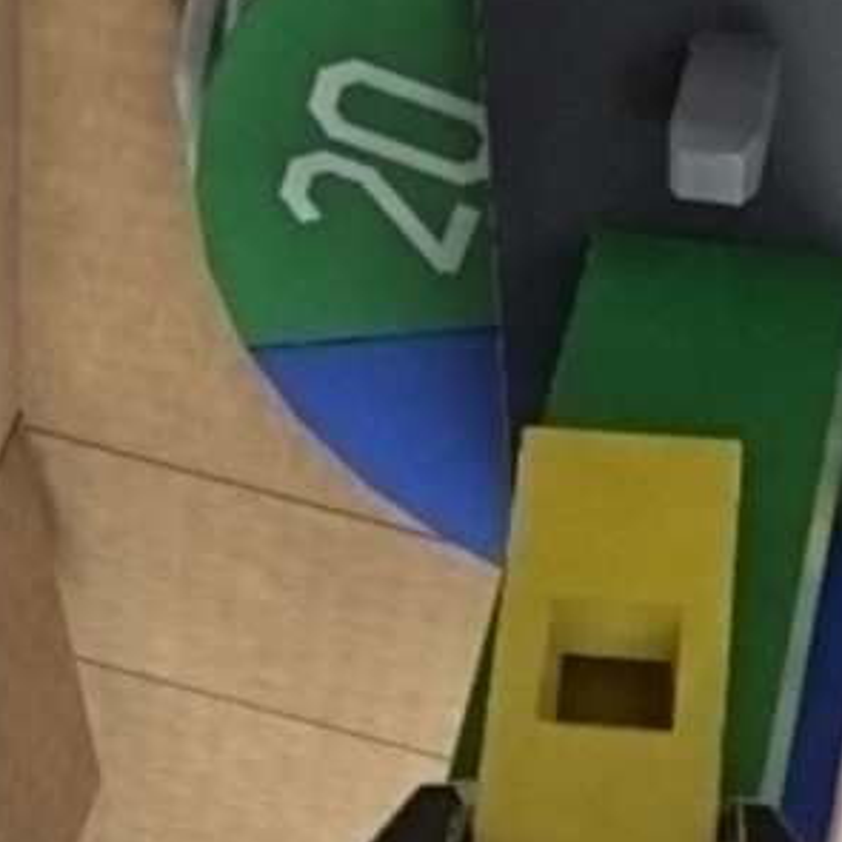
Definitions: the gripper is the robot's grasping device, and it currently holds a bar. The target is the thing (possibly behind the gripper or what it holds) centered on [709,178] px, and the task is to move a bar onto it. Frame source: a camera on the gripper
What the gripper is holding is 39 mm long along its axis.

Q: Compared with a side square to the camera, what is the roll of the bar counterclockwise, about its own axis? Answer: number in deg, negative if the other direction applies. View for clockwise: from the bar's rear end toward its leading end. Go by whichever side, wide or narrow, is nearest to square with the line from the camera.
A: 2

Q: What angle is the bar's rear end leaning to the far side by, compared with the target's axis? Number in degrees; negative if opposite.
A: -1

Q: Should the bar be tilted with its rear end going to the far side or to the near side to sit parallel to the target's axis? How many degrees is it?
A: 1° to the far side

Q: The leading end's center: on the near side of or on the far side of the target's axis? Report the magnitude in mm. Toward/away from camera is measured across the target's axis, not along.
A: 0.5 mm to the near side

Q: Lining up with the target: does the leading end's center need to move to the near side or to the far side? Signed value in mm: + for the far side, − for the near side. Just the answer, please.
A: 0.5

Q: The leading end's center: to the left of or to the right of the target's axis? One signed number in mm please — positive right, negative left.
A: -0.1
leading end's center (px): [630, 499]
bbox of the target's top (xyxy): [669, 145, 749, 211]
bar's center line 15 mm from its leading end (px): [612, 684]
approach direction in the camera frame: [0.23, -0.80, 0.56]
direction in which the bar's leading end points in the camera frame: [0.12, -0.81, 0.58]
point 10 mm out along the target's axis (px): [685, 277]
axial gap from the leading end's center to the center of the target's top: 30.8 mm
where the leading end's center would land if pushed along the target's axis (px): [708, 173]
